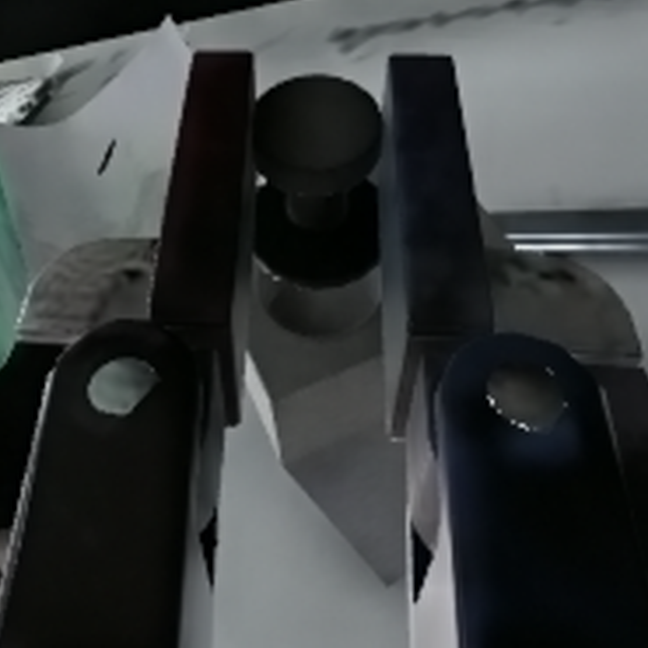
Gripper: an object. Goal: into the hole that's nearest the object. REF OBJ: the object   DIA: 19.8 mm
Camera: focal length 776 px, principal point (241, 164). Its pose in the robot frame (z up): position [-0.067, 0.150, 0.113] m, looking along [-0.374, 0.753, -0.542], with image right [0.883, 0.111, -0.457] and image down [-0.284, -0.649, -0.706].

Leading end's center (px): (318, 231)
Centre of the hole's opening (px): (319, 282)
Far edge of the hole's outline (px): (316, 232)
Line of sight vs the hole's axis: 33°
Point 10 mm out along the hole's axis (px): (317, 248)
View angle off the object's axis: 37°
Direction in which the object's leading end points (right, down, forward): [0.09, 0.66, 0.74]
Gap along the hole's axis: 28.9 mm
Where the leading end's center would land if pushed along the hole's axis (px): (324, 336)
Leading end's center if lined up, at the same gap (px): (312, 173)
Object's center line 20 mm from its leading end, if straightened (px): (311, 129)

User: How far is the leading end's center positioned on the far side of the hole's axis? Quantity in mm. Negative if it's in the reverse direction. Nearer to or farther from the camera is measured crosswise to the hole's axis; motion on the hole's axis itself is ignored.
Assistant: -10.5

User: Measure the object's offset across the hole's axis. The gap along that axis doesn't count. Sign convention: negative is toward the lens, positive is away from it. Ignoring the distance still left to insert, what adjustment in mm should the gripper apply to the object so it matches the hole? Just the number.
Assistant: 10.5

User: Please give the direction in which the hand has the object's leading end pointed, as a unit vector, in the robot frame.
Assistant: [-0.39, 0.14, -0.91]

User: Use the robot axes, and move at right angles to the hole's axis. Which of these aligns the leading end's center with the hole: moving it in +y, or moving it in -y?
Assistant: +y

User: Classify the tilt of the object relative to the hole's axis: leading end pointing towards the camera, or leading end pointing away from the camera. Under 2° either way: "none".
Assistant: none

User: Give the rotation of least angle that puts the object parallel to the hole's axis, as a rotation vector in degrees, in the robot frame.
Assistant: [0, -1, 0]

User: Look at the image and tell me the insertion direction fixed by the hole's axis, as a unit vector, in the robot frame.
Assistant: [-0.37, 0.14, -0.92]

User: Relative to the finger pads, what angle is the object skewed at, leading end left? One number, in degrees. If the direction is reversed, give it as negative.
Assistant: -3
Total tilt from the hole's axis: 1°
